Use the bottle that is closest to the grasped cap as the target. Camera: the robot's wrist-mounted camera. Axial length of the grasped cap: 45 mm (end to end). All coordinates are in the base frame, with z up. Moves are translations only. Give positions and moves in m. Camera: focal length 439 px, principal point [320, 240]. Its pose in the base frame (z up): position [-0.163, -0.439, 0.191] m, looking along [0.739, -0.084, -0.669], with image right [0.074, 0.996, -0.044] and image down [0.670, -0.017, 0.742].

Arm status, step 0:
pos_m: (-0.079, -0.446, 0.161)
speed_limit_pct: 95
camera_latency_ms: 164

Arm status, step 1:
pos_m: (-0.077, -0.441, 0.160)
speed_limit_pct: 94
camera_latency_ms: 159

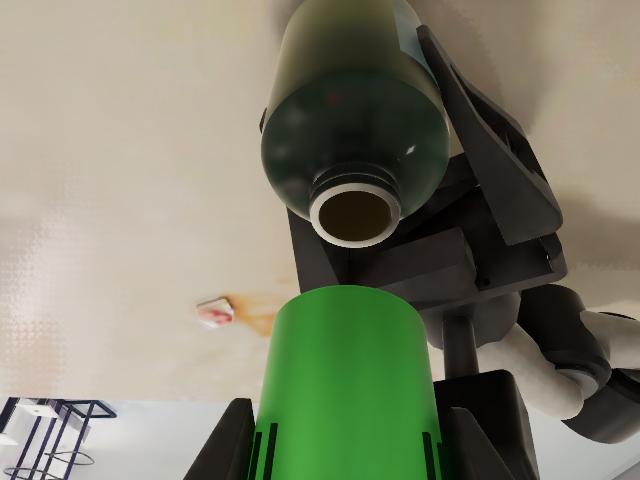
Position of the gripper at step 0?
(-0.079, -0.446, 0.161)
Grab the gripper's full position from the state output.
(-0.077, -0.441, 0.160)
